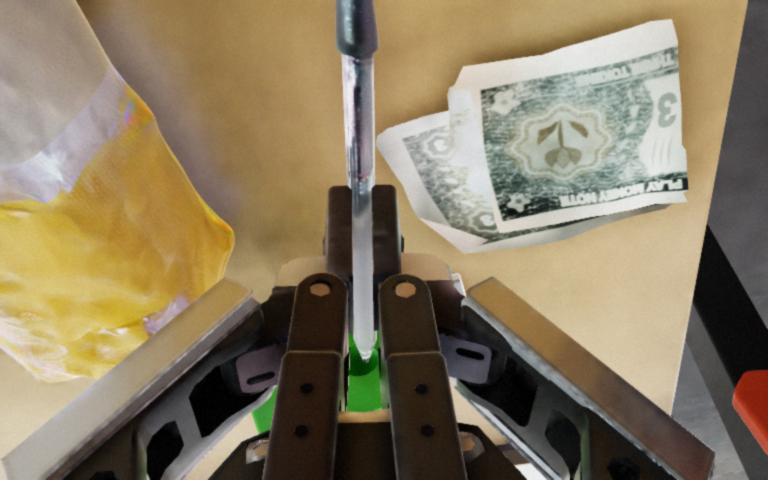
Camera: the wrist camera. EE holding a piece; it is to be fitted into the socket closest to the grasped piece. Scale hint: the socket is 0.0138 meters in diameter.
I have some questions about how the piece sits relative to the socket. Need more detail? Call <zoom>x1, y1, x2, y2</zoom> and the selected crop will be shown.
<zoom>290, 270, 430, 410</zoom>
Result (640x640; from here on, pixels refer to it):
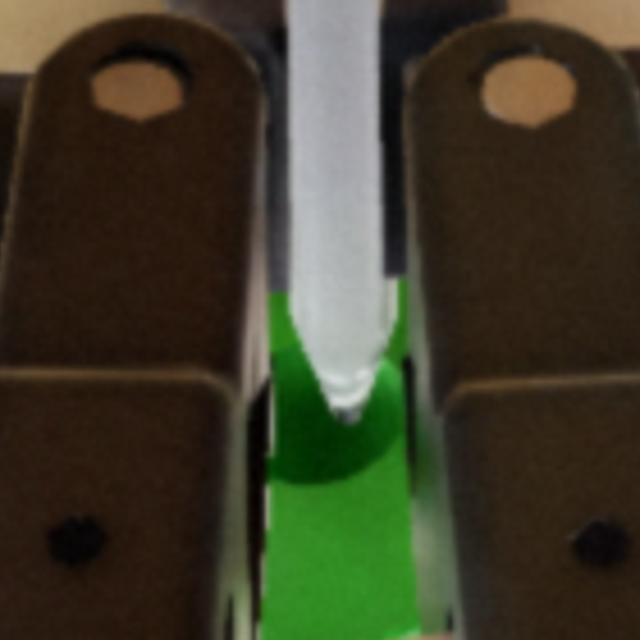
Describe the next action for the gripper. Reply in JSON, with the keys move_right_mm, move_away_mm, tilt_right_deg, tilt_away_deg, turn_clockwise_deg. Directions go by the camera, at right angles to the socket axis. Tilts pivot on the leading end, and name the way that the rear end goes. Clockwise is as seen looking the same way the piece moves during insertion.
{"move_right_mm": -2.0, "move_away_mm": 3.0, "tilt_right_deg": -8, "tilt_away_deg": -3, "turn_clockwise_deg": 0}
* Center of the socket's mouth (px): (319, 410)
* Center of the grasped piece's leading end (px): (347, 413)
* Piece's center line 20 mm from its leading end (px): (340, 235)
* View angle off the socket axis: 36°
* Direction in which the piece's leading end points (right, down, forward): [0.01, 0.75, 0.66]
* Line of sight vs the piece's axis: 39°
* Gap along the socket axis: 3 mm
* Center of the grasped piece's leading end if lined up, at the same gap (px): (313, 389)
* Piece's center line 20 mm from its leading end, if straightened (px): (306, 253)
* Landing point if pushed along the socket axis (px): (353, 434)
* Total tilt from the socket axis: 8°
